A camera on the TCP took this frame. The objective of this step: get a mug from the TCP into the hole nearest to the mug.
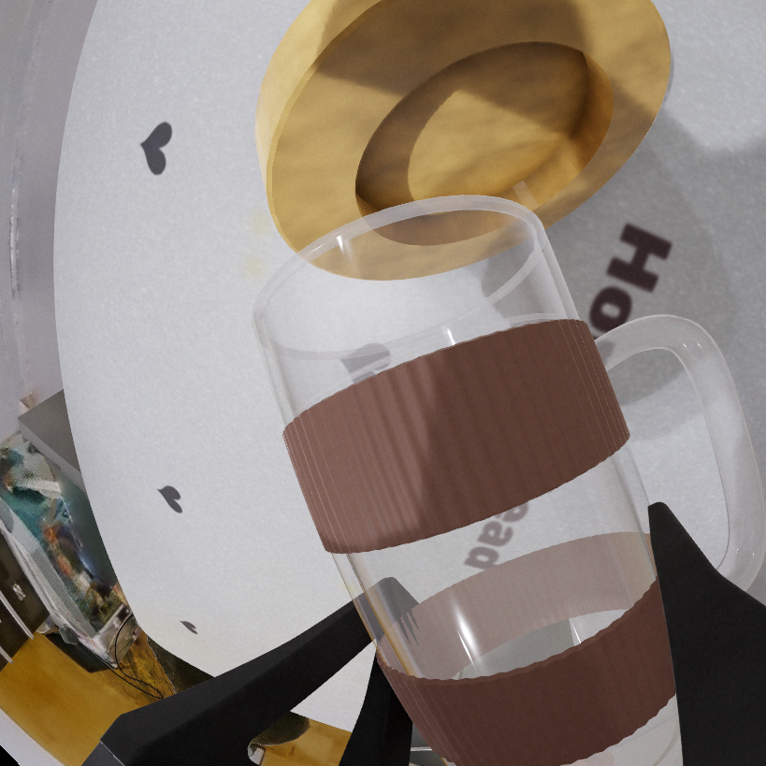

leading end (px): x=402, y=291
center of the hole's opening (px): x=494, y=161
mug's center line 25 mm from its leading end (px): x=438, y=390
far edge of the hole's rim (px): x=509, y=223
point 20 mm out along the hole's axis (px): x=531, y=220
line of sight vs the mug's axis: 67°

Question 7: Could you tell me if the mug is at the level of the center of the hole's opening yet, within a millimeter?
no
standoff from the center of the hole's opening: 21.4 mm
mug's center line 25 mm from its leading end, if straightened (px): x=443, y=387
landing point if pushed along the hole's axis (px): x=374, y=222

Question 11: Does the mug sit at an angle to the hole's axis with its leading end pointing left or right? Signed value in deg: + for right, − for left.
3

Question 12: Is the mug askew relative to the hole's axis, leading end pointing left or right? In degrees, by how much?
3° right

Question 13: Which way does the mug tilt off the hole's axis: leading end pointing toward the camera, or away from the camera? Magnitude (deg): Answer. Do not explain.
1° toward

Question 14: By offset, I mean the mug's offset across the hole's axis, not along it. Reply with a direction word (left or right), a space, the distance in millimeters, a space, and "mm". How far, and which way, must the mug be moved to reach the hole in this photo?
right 34.7 mm

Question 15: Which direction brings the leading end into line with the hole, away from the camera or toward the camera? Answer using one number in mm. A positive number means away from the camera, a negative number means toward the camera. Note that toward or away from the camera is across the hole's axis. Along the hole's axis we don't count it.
-0.1
